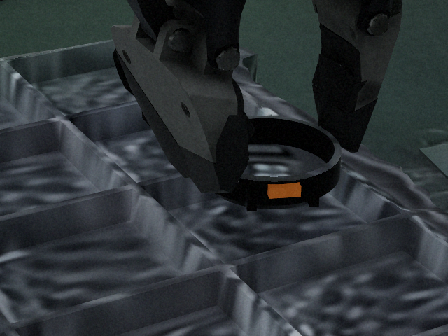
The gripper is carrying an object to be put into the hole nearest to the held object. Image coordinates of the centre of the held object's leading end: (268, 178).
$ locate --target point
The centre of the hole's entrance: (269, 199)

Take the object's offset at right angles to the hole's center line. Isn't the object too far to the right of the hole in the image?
No
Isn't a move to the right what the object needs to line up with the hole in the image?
Yes
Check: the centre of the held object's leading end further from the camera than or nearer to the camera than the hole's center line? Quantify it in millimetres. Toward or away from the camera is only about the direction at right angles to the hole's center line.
further, 6.7 mm
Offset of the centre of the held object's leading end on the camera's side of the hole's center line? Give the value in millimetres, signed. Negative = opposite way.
-6.7
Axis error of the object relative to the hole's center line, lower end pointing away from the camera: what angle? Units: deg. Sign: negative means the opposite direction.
0
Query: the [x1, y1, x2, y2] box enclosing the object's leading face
[201, 148, 334, 211]
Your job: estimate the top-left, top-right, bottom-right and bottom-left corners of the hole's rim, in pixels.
(140, 186), (308, 144), (401, 213), (223, 264)
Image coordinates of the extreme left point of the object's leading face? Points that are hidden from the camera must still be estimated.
(201, 175)
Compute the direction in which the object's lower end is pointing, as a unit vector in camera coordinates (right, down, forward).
[-0.02, 0.89, 0.46]
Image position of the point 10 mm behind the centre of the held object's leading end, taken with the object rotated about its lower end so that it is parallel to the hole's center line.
(269, 151)
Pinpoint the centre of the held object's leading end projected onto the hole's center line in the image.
(269, 188)
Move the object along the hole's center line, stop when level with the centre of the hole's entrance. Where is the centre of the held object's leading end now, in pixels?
(267, 190)
